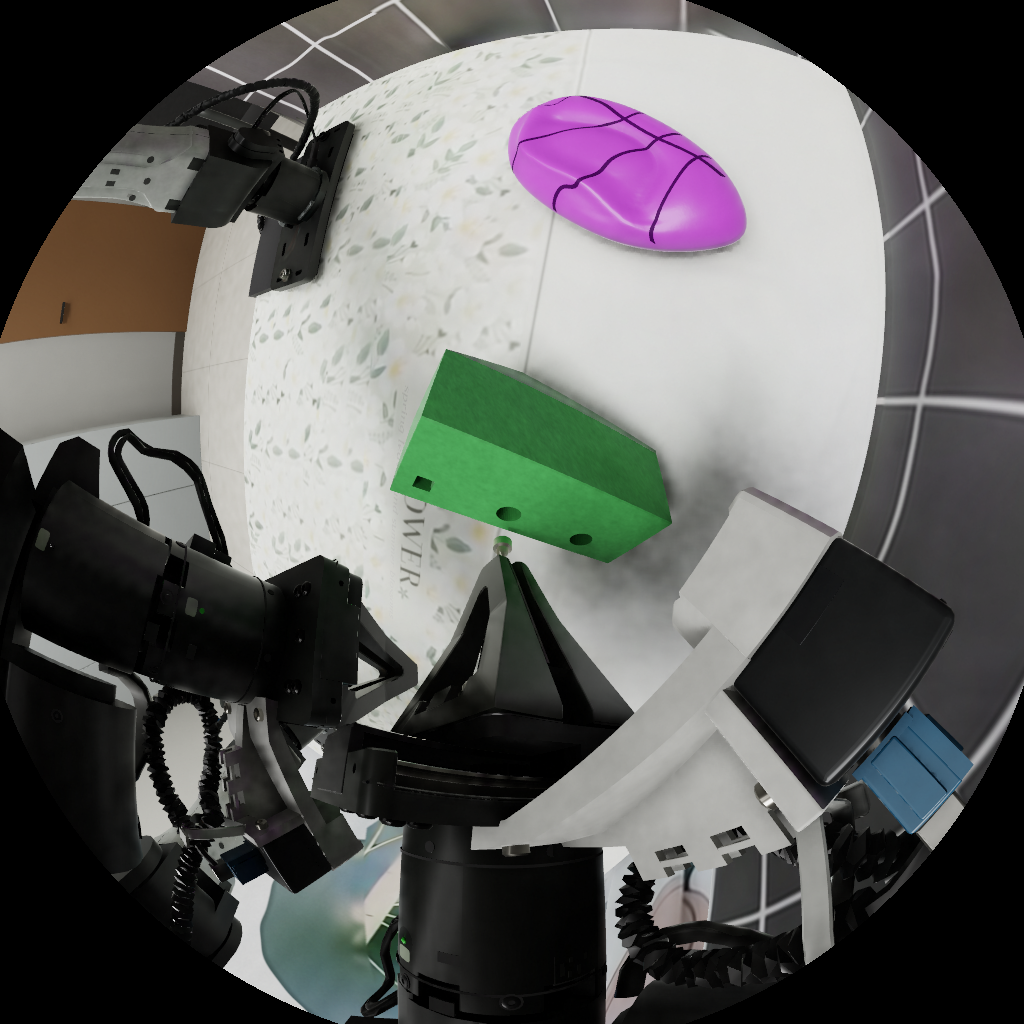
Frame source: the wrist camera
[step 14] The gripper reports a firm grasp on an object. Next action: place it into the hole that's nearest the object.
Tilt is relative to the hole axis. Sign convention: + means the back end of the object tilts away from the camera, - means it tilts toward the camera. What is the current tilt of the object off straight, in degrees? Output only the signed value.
-13

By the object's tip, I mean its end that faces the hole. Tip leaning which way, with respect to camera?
Away from the camera.

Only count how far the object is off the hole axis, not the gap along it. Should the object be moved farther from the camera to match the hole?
No

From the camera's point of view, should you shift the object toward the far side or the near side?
The near side

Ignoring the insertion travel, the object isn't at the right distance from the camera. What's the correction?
Bring it closer to the camera.

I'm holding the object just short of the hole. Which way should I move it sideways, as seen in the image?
Right.
